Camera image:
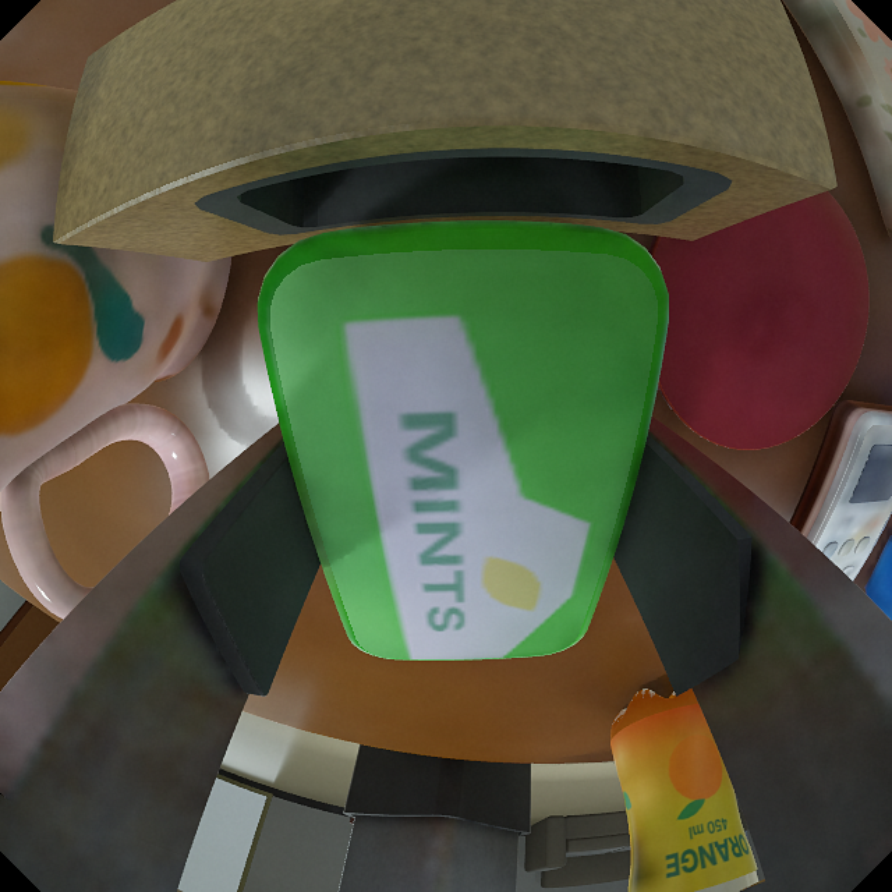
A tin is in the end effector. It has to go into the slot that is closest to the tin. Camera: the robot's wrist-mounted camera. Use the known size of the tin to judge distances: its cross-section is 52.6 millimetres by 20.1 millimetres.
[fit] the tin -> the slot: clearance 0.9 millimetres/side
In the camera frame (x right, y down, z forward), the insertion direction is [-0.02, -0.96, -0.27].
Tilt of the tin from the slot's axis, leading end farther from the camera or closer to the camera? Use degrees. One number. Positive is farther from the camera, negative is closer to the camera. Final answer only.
-16
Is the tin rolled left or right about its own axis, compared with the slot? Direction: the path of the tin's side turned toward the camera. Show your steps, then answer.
Across its leading end, its midline runs from (302, 235) to (618, 228)
Matched to the slot, that would run from (307, 234) to (623, 229)
So it's rolled about 5° right
So: Right
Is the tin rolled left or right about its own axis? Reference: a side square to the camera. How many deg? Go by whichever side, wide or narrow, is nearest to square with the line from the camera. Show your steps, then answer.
Across its leading end, its midline runs from (302, 235) to (618, 228)
Square to the camera, that would run from (303, 234) to (620, 228)
So it's rolled about 1° right
So: Right, 1°
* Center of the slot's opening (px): (458, 190)
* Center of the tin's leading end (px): (461, 221)
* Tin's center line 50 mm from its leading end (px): (466, 522)
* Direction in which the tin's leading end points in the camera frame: [-0.04, -0.85, -0.52]
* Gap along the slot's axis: 4.4 mm
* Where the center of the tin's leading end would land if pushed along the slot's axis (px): (460, 190)
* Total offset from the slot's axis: 0.3 mm
